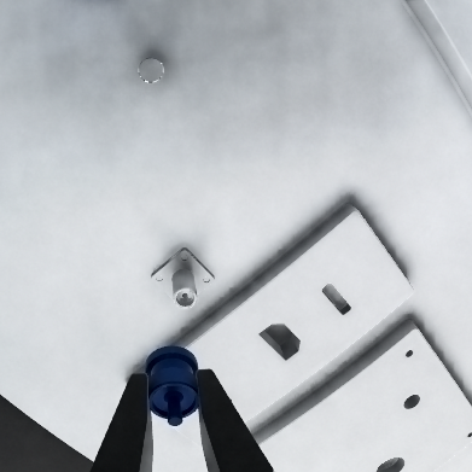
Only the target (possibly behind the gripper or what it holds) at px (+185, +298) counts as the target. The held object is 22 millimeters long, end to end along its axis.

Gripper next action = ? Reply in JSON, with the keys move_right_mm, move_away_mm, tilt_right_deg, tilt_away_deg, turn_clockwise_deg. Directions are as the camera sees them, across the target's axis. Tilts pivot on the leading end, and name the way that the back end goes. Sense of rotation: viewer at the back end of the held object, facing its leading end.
{"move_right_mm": 6.1, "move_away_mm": -0.7, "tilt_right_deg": 0, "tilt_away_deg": -1, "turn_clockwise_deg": 0}
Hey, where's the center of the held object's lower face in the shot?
x=171, y=365
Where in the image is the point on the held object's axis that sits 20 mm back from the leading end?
x=174, y=415
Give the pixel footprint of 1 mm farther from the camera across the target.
2.5
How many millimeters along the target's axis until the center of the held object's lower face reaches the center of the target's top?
36.9 mm
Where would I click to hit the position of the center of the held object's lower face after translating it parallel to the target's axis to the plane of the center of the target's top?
x=167, y=301
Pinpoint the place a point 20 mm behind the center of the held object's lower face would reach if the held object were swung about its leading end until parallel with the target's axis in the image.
x=174, y=414
